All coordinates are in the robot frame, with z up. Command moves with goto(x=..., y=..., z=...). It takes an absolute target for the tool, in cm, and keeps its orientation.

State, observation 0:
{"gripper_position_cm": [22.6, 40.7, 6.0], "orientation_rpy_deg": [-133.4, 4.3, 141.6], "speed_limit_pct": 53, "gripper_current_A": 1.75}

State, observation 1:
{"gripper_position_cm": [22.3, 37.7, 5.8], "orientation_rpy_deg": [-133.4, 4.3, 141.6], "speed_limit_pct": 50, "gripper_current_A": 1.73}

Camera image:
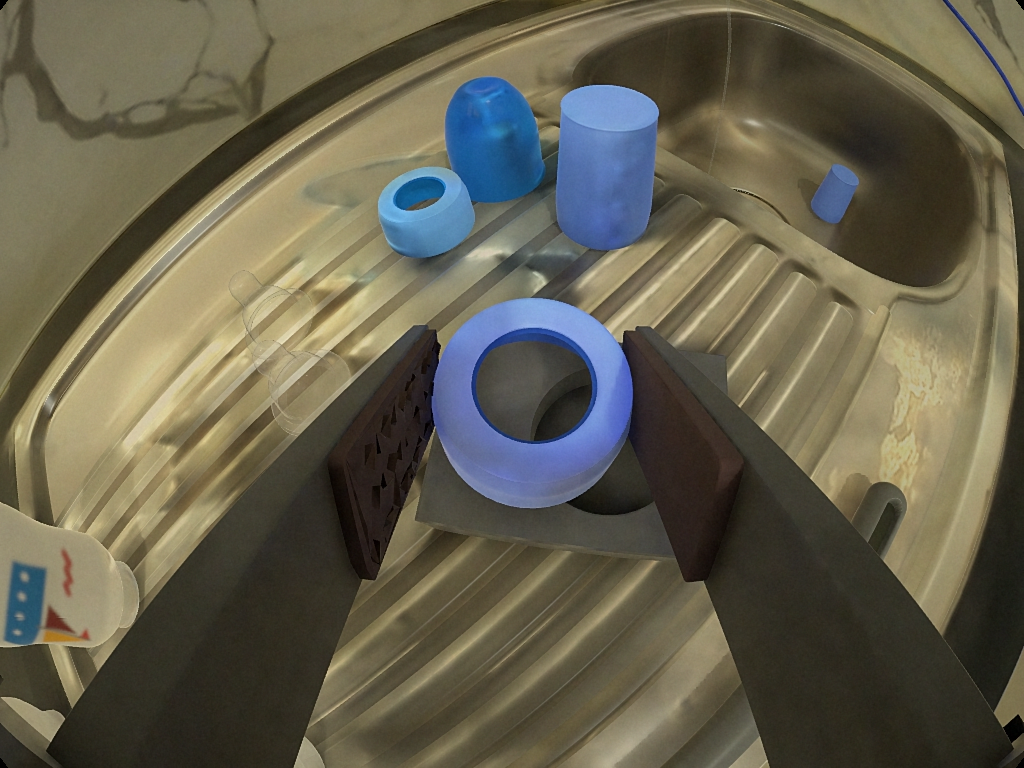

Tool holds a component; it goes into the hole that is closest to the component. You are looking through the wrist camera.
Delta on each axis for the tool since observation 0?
[-0.3, -3.0, -0.2]
